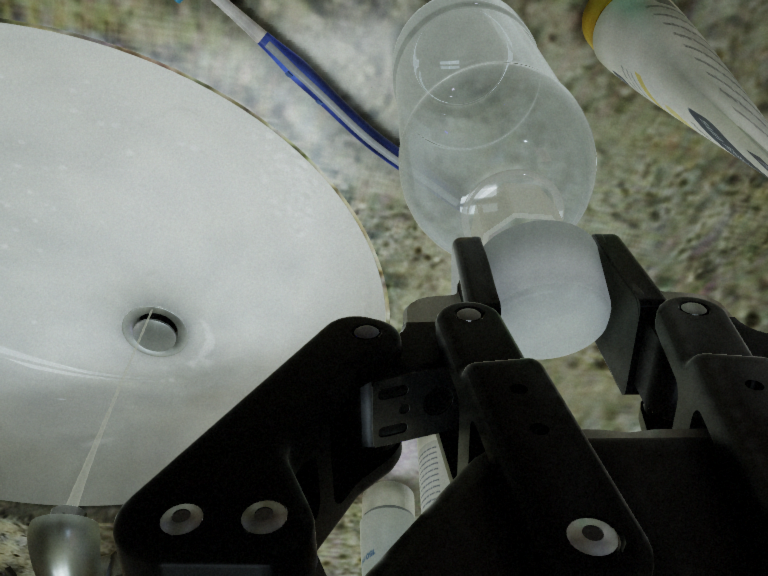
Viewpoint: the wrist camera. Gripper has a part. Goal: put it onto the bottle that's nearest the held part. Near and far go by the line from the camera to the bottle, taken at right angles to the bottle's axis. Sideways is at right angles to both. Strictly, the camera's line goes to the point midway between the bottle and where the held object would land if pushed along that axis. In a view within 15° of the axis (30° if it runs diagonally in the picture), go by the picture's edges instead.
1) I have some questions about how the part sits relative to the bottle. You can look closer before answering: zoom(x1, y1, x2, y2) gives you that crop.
zoom(360, 160, 610, 410)
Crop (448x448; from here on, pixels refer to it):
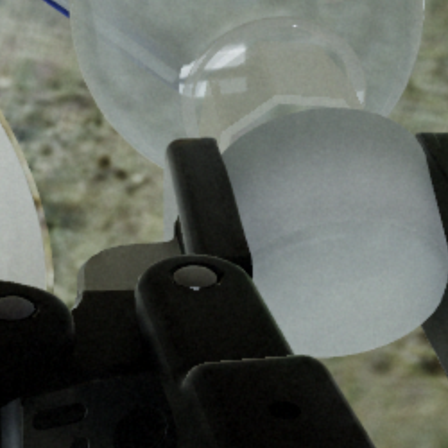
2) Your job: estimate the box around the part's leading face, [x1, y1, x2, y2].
[205, 106, 426, 252]
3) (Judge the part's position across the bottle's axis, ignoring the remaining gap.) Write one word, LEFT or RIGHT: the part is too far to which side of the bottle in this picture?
RIGHT
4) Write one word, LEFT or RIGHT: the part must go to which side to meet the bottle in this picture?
LEFT
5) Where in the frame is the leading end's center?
(314, 184)
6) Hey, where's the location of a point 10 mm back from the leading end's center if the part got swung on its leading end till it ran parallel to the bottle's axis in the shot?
(328, 227)
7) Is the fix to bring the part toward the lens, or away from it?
Away from the lens, 3 mm.
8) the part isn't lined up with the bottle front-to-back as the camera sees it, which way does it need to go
back, away from the camera
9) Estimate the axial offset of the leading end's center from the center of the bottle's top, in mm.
10
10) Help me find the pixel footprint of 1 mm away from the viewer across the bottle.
5.9
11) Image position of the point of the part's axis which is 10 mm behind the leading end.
(325, 242)
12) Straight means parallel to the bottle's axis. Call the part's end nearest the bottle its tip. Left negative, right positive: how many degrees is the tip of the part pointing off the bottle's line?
5°
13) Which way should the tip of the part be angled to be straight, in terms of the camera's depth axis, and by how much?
Away from the camera, 14°
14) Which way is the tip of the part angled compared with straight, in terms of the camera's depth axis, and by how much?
Toward the camera, 14°
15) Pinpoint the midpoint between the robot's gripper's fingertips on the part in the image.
(306, 201)
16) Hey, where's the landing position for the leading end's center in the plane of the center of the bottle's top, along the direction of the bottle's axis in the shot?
(301, 145)
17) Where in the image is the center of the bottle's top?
(293, 165)
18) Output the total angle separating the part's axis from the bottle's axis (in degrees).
15
